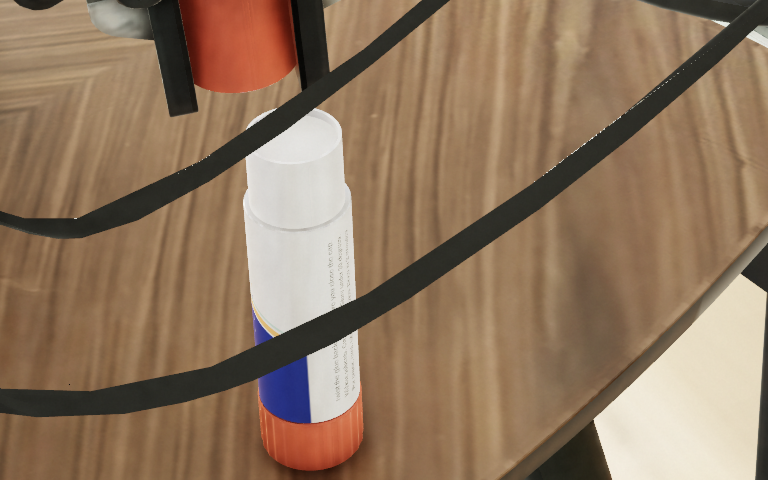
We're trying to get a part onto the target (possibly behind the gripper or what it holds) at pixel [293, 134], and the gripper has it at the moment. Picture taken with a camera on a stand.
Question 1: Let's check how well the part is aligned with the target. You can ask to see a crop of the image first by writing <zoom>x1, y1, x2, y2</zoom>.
<zoom>100, 0, 420, 320</zoom>
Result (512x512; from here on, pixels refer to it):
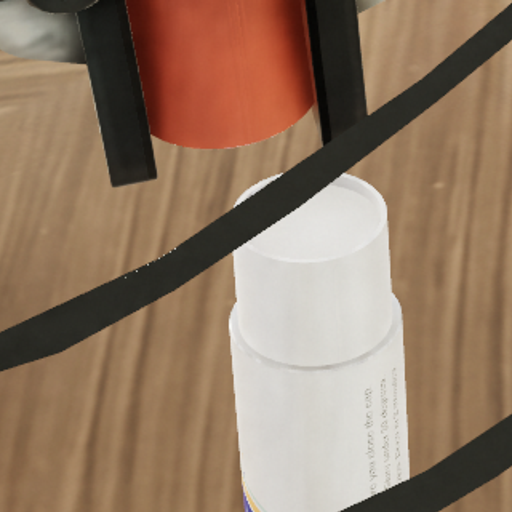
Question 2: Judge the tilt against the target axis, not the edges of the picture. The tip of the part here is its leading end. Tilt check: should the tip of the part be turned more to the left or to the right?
left
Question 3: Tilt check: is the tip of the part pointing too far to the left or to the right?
right
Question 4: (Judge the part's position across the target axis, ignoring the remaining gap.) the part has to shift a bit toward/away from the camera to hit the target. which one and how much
away, 7.6 mm
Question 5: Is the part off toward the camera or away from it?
toward
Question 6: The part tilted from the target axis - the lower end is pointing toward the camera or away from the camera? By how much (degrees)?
Away, 0.7°
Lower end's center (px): (225, 93)
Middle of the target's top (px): (308, 215)
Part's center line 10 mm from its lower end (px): (216, 35)
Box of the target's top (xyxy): [231, 169, 386, 262]
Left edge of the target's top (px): (230, 221)
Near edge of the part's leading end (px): (228, 149)
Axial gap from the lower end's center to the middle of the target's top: 27.8 mm
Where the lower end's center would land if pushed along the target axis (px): (238, 251)
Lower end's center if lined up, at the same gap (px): (298, 58)
